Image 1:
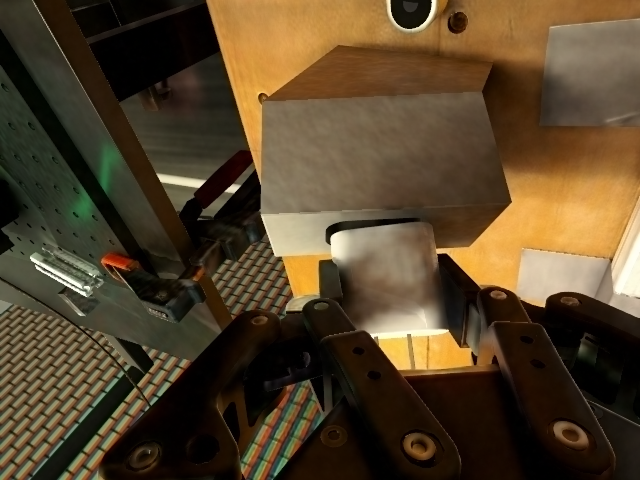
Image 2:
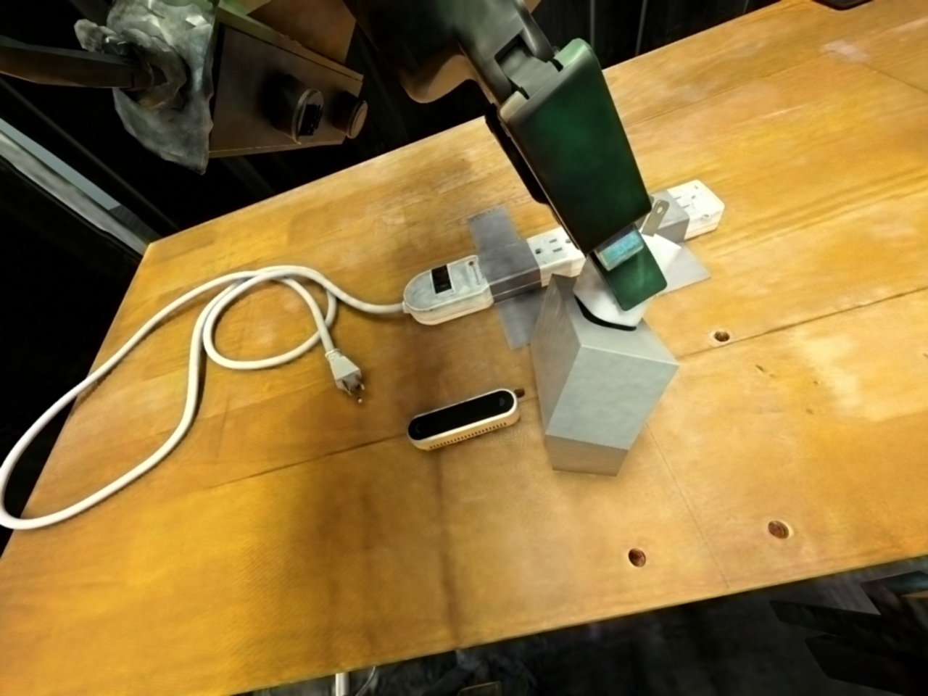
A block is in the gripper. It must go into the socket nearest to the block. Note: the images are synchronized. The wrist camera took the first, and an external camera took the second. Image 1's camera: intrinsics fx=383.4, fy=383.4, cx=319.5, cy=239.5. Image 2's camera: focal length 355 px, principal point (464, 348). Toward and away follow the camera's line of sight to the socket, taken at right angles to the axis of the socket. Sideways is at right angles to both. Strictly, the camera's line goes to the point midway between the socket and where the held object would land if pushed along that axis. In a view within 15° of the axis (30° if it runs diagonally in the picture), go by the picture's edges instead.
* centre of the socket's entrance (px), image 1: (375, 233)
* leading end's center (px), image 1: (380, 236)
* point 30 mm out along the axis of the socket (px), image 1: (383, 302)
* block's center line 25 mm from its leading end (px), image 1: (387, 294)
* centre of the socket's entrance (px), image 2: (603, 310)
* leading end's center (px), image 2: (603, 306)
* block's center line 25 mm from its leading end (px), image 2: (624, 263)
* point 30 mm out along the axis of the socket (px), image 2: (625, 257)
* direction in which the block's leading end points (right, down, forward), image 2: [-0.24, 0.83, 0.51]
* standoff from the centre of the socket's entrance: 2 mm
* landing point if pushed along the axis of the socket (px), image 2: (602, 308)
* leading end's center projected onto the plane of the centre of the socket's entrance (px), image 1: (380, 233)
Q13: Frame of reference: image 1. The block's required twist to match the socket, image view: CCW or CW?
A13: CW
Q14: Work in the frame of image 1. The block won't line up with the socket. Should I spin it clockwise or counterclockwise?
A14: Spin it 10° clockwise.
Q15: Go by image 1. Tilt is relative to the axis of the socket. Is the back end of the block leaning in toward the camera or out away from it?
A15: away
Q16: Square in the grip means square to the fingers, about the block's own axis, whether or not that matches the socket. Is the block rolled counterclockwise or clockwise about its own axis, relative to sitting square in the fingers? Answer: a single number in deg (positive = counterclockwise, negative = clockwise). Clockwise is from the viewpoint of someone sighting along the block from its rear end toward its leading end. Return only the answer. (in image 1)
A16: 11
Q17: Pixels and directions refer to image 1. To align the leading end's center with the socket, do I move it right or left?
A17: left
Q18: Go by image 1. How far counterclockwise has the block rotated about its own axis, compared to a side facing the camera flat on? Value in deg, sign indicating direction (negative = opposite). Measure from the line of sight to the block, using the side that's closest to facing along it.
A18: 0
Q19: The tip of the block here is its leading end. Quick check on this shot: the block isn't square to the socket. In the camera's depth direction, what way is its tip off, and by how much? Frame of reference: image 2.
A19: Toward the camera, 2°
